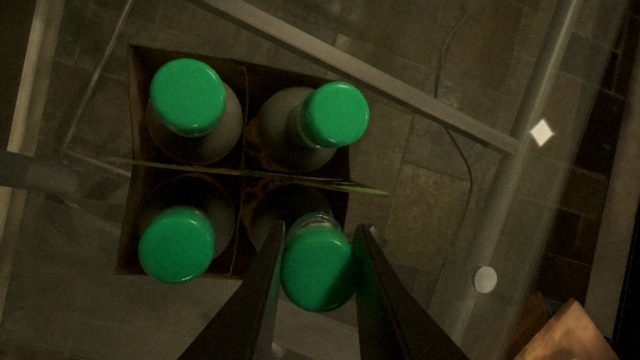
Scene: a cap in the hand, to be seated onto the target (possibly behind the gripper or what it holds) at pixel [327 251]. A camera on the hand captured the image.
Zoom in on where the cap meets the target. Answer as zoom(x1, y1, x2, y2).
zoom(230, 190, 380, 340)
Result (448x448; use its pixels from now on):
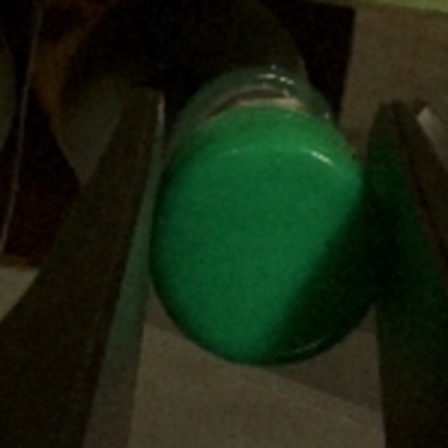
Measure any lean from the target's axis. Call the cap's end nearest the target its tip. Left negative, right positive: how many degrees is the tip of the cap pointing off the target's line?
14°
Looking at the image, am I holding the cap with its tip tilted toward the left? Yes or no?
No
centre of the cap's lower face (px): [263, 212]
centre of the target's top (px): [291, 183]
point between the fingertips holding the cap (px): [261, 110]
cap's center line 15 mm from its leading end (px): [268, 249]
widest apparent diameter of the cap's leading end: 219 px
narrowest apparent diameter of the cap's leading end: 214 px
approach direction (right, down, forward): [-0.27, -0.04, 0.96]
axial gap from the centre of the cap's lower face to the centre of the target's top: 15.8 mm
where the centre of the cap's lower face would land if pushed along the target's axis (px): [230, 183]
